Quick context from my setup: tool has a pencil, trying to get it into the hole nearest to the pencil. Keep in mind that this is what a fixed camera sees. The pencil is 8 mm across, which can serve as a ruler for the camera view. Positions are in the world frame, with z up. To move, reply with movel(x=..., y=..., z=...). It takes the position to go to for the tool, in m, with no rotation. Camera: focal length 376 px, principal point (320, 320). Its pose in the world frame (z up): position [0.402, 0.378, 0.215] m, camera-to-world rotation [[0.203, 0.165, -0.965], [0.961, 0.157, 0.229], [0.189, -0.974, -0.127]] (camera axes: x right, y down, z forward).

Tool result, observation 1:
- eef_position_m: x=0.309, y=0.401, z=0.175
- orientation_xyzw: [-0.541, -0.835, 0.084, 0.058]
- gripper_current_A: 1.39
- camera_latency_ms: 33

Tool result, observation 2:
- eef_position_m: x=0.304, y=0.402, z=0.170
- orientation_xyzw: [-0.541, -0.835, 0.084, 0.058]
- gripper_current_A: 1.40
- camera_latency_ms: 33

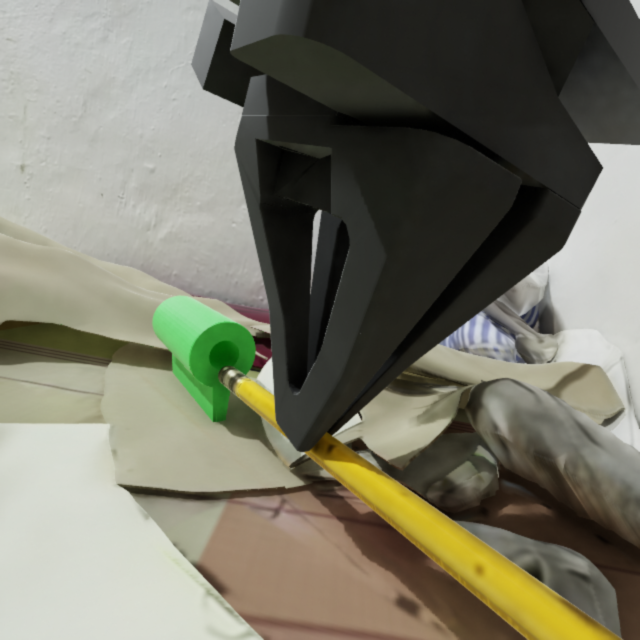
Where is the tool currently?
x=0.304, y=0.402, z=0.170
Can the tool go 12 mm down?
movel(x=0.304, y=0.402, z=0.158)
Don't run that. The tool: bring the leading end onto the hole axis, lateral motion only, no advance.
movel(x=0.304, y=0.401, z=0.177)
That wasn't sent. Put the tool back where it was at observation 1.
movel(x=0.309, y=0.401, z=0.175)
